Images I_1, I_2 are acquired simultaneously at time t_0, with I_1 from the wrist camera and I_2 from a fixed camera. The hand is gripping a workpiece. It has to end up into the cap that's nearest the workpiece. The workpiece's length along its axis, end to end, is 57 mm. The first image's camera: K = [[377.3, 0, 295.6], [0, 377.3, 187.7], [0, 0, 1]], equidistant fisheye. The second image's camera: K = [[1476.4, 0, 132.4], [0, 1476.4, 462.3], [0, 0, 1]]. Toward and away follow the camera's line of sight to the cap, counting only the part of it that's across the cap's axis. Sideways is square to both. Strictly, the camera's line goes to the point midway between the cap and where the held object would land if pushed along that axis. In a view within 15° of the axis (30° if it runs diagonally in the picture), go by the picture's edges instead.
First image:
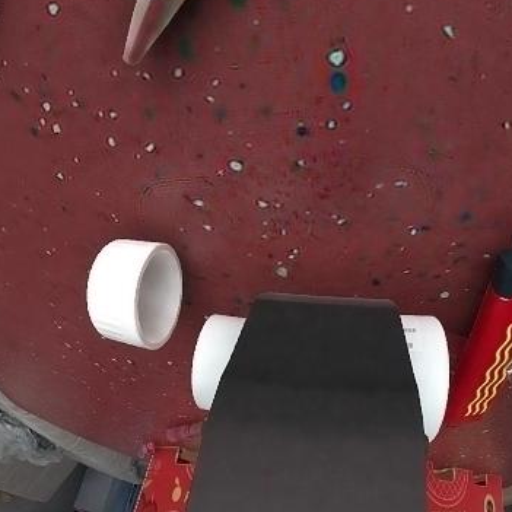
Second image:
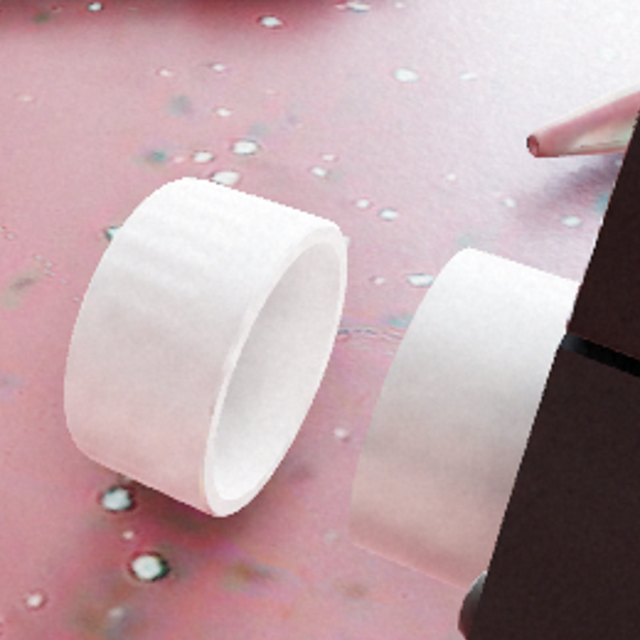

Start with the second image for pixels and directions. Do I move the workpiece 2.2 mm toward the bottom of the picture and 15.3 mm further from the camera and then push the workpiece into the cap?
Yes. It's already straight, so go ahead.
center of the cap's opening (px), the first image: [161, 297]
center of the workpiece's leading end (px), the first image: [210, 361]
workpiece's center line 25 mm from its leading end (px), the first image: [305, 374]
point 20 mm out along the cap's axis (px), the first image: [229, 307]
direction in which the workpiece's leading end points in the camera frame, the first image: [-0.99, -0.05, 0.14]
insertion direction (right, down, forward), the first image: [-0.99, -0.05, 0.12]
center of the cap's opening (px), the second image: [279, 372]
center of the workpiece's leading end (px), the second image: [415, 399]
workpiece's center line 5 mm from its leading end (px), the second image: [473, 421]
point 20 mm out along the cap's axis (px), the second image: [473, 450]
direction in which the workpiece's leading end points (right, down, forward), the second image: [-0.86, -0.36, 0.36]
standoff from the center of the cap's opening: 16.5 mm
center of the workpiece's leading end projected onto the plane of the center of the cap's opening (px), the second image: [239, 331]
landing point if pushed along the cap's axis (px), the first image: [155, 351]
